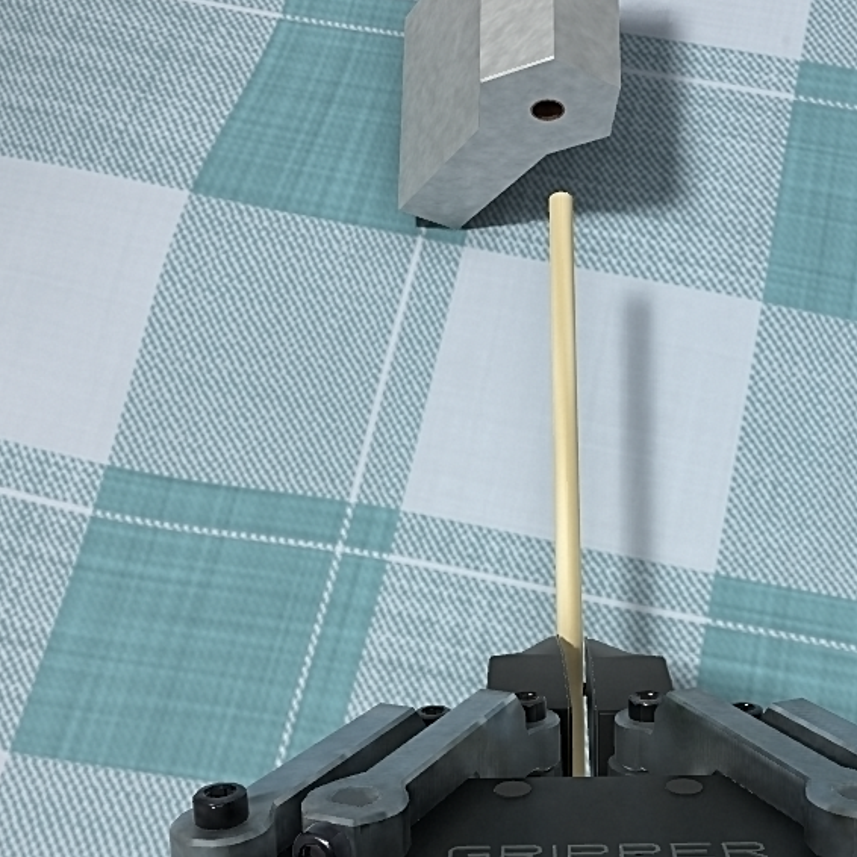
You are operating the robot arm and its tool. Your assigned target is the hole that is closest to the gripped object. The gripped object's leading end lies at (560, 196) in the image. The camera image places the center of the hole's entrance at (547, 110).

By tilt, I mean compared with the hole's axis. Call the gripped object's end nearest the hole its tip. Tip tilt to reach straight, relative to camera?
5° away from the camera.
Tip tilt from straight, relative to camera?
5° toward the camera.
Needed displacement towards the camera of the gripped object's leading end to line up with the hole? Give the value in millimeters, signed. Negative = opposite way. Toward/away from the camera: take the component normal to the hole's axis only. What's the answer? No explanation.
-5
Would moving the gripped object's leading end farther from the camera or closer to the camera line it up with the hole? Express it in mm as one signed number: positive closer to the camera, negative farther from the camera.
-5
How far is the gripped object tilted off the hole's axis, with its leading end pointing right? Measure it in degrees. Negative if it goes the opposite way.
-1
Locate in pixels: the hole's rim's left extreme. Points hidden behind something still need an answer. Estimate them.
(532, 110)
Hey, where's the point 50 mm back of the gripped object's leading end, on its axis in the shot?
(565, 421)
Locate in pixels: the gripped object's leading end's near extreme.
(560, 190)
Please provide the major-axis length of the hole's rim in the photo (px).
31 px
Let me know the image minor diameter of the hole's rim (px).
19 px
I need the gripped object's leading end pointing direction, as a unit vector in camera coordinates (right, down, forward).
[-0.01, -0.97, 0.23]
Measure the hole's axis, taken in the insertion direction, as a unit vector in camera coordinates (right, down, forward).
[0.00, -0.95, 0.31]
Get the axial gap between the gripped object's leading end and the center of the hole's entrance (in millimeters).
25 mm
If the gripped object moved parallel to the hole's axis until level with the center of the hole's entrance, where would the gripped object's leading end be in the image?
(559, 96)
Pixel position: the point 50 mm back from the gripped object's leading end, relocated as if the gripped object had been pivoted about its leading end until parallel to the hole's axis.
(563, 414)
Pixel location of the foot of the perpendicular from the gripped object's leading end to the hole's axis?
(548, 208)
